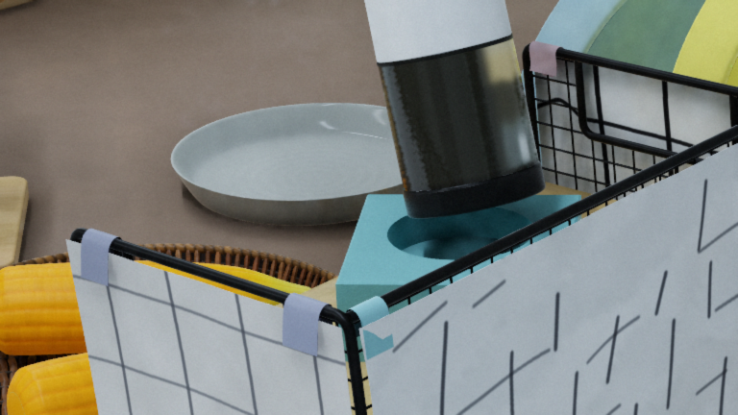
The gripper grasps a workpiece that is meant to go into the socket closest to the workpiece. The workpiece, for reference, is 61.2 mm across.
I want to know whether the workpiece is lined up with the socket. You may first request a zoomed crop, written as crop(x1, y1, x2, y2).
crop(290, 0, 680, 390)
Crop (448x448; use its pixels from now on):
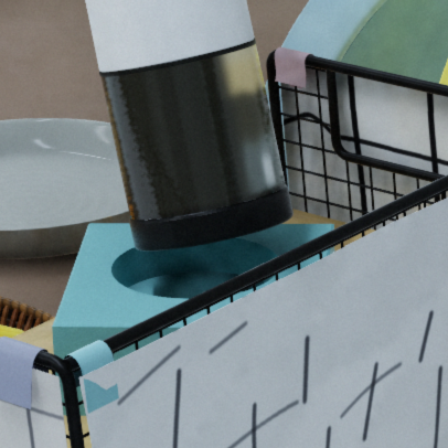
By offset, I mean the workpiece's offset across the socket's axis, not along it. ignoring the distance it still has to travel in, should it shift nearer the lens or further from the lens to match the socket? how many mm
nearer the lens, 4.8 mm
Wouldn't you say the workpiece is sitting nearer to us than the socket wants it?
No
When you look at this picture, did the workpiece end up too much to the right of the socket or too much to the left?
right
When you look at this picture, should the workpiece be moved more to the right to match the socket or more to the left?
left
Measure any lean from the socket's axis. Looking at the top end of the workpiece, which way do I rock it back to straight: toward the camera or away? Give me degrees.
Toward the camera, 14°
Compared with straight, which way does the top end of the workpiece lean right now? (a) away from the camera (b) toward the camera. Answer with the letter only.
a
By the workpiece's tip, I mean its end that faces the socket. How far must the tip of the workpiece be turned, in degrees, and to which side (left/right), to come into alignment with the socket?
10 degrees, left
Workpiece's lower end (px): (214, 232)
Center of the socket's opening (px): (195, 266)
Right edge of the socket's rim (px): (280, 263)
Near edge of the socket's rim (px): (196, 298)
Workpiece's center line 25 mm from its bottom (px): (200, 168)
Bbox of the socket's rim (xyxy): [111, 235, 280, 298]
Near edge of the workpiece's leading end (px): (211, 243)
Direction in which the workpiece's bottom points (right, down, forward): [0.21, 0.97, 0.11]
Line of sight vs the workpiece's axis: 83°
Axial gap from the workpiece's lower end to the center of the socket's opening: 11.4 mm
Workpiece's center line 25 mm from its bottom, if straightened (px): (212, 170)
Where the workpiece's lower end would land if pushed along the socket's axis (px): (215, 260)
